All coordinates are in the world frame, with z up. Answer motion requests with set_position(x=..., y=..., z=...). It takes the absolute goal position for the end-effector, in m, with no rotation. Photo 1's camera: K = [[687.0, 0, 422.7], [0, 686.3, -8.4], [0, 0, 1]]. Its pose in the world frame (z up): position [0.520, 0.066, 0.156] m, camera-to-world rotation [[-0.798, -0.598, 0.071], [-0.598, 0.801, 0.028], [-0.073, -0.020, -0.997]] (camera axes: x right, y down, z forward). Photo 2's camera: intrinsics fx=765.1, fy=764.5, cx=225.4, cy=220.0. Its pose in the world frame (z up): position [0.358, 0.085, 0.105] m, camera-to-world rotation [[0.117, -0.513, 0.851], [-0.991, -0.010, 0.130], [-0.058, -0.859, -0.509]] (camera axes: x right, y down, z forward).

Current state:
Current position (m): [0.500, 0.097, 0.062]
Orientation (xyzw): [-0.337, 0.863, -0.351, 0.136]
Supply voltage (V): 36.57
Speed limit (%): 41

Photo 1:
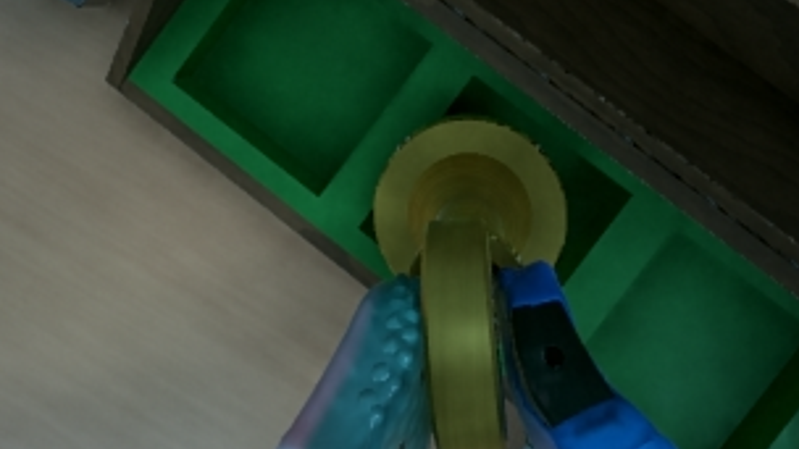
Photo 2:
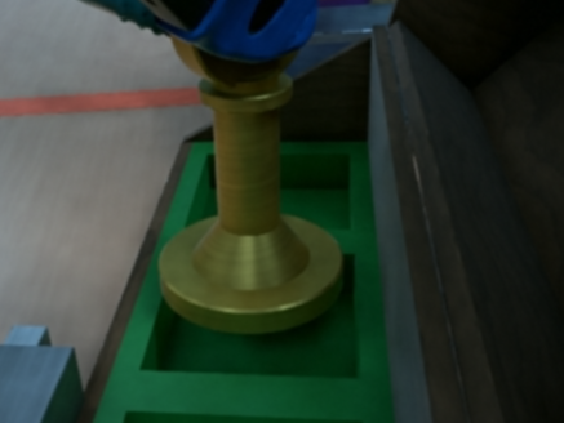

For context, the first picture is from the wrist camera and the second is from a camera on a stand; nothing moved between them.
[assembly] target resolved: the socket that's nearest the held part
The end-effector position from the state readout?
[0.500, 0.097, 0.062]
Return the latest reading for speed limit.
41%
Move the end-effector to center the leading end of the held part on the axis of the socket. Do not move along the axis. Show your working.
Now at [0.500, 0.097, 0.062]
Move by [-0.005, -0.002, 0.000]
x: 0.500 - 0.005 = 0.495
y: 0.097 - 0.002 = 0.095
z: 0.062 + 0.000 = 0.062
Answer: set_position(x=0.495, y=0.095, z=0.062)
